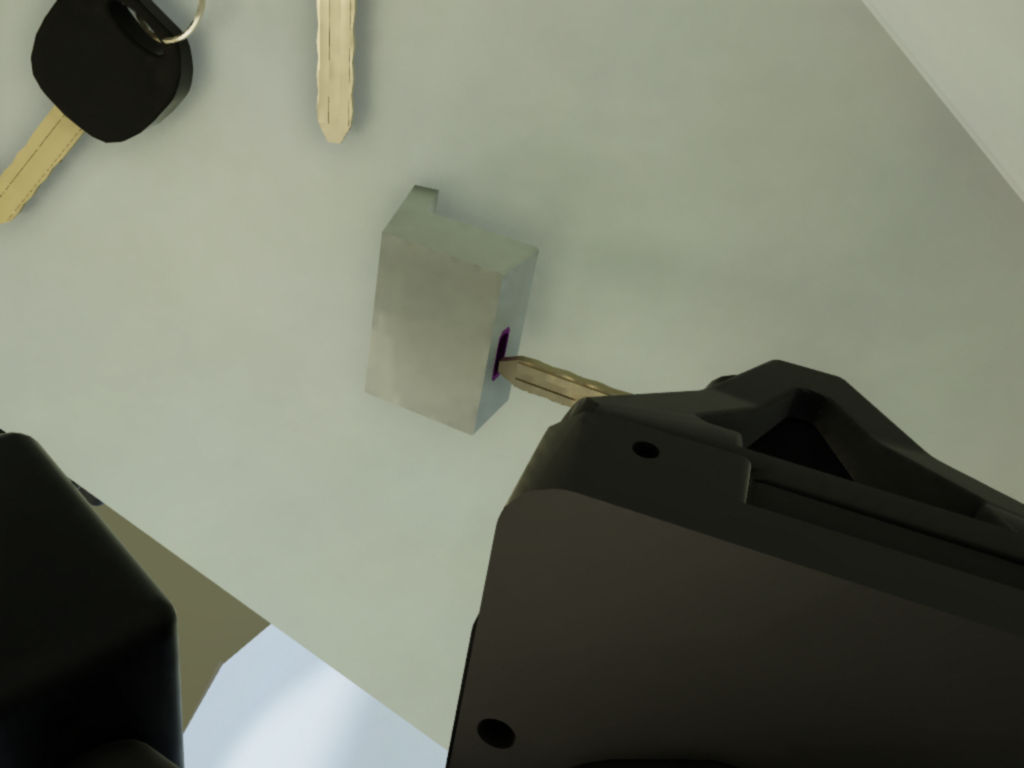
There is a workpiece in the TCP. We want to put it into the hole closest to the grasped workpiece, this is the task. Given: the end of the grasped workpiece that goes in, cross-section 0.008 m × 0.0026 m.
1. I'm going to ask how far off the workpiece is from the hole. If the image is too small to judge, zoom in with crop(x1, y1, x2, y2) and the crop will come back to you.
crop(430, 250, 600, 420)
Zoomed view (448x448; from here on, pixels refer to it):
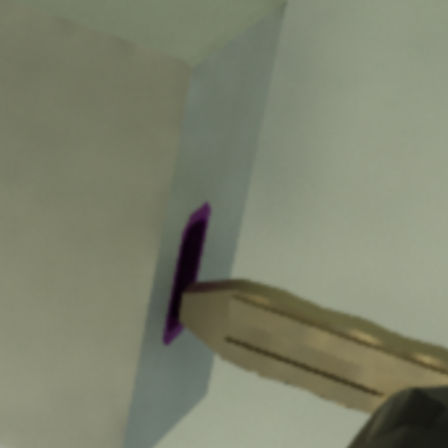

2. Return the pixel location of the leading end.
(184, 301)

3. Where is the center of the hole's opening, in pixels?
(186, 274)

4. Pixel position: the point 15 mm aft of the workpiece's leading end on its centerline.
(361, 366)

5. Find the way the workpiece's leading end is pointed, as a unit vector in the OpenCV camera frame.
[-0.92, -0.34, 0.21]

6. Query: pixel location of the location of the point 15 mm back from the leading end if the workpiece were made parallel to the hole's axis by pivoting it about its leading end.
(357, 367)

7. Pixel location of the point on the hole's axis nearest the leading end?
(200, 279)

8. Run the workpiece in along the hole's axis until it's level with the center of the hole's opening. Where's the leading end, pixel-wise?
(170, 296)

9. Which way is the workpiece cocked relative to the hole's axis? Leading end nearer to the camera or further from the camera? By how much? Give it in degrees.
Nearer, 4°

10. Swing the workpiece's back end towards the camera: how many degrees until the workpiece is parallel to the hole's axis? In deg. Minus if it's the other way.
4

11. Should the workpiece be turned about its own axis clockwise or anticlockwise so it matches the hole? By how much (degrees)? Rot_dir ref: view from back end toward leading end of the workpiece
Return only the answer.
Clockwise, 12°

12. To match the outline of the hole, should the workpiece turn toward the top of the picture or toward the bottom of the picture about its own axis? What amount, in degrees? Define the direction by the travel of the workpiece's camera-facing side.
Up, 12°

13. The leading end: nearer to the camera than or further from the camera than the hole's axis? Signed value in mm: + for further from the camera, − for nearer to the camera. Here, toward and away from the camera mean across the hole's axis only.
-1.9
